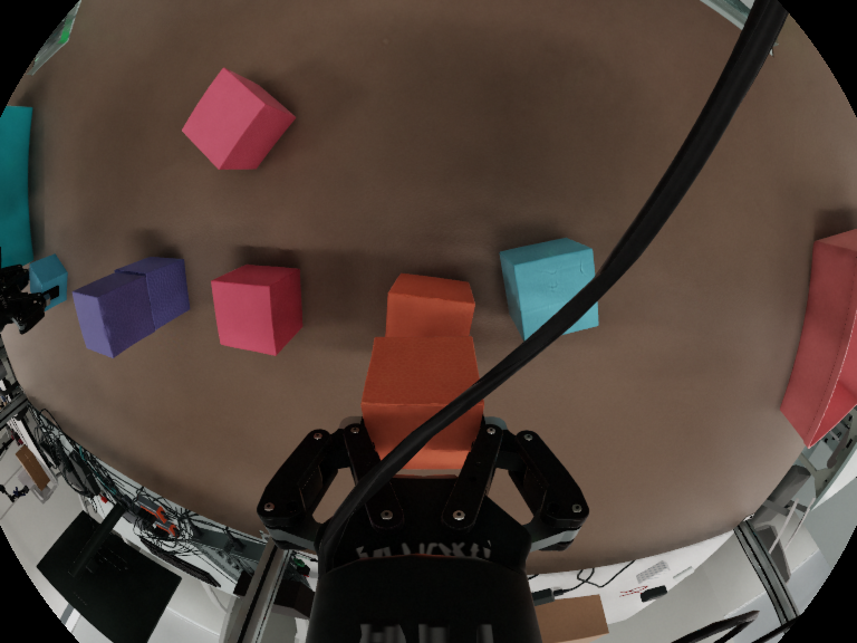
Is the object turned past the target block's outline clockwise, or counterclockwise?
counterclockwise
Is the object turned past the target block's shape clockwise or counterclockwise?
counterclockwise
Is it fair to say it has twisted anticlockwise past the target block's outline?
Yes
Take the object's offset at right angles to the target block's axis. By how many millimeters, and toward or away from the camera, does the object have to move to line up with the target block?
13.2 mm toward the camera.
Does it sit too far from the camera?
Yes.
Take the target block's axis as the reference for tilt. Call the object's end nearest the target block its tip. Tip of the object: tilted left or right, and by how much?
Left by 5°
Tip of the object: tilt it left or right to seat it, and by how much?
Right by 5°
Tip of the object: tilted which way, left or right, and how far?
5° to the left
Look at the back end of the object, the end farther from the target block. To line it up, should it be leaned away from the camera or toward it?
Toward it
